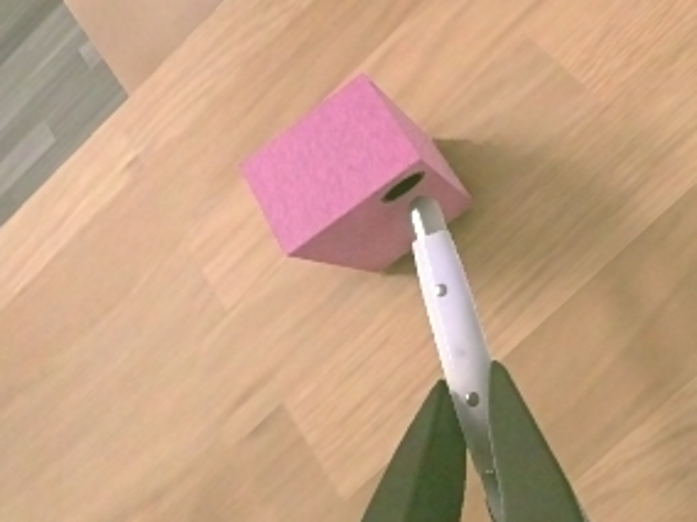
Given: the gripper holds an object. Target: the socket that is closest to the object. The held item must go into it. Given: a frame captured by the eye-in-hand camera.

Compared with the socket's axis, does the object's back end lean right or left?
left

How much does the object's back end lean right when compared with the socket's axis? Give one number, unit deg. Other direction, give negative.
-15

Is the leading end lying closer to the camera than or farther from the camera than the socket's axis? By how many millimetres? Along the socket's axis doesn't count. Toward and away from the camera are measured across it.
Hard to tell from this view: probably between 1 mm closer and 10 mm farther. I'd look again from closer, or from another side.

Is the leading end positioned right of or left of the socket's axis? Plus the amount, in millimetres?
right, 3 mm

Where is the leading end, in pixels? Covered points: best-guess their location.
(418, 196)

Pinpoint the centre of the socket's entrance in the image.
(403, 187)

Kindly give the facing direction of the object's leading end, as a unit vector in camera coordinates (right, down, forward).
[-0.27, -0.87, 0.41]

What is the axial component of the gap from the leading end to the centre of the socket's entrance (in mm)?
5 mm

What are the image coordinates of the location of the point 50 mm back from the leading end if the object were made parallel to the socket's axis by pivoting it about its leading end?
(501, 324)

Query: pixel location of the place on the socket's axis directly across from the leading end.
(410, 198)

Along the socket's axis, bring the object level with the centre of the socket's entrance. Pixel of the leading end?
(411, 185)
